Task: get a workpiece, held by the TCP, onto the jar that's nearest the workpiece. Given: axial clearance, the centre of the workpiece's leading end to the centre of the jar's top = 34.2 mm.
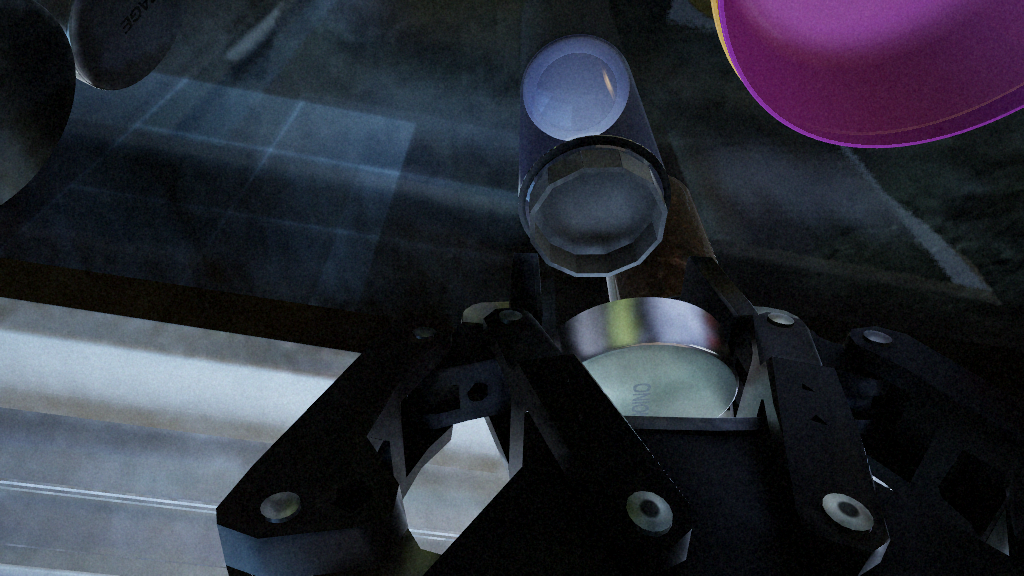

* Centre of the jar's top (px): (597, 226)
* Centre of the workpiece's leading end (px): (632, 355)
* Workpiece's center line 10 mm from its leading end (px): (638, 391)
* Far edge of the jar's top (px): (606, 277)
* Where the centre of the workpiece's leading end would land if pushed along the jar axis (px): (616, 264)
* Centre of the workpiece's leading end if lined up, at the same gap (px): (610, 316)
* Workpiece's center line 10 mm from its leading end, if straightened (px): (638, 389)
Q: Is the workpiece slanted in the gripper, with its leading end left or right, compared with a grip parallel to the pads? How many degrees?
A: Right, 0.1 deg
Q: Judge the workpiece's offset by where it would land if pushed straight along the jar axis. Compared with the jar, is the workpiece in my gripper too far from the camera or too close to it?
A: It's too far from the camera.
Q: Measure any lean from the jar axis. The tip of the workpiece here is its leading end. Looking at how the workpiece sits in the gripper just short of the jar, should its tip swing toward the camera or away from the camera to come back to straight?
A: Its tip should swing 5.0° away from the camera.
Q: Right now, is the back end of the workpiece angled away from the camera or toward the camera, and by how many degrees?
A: Away from the camera, 5.0 degrees
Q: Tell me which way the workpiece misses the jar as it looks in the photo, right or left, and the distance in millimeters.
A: Right, 3.5 millimeters
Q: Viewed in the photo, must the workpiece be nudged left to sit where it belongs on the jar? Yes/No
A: Yes
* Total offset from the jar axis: 15.0 mm
